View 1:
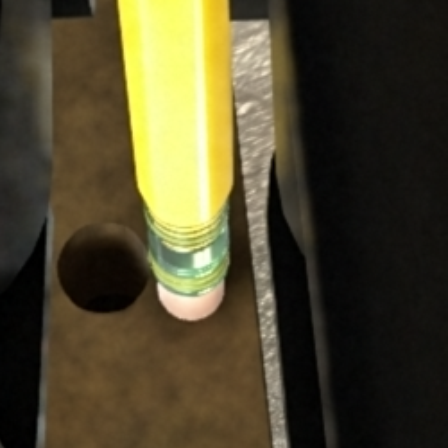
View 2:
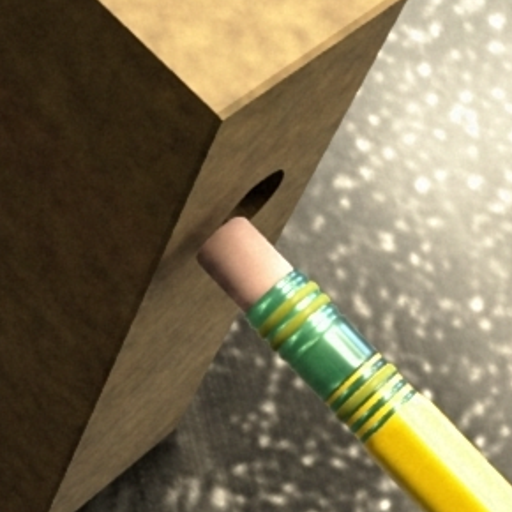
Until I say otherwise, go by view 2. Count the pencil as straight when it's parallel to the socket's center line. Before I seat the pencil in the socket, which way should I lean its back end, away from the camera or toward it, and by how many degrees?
Toward the camera, by 4 degrees.

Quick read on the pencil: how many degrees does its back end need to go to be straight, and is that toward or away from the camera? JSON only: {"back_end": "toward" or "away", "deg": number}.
{"back_end": "toward", "deg": 4}

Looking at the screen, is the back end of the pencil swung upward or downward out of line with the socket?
downward

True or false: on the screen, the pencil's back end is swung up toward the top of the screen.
False

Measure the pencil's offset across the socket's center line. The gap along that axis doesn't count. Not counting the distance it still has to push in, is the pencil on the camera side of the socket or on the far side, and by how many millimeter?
On the camera side, 7.6 mm.

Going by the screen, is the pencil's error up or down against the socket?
The error is down on the screen.

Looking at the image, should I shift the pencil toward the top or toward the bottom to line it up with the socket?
Shift it toward the top of the image.
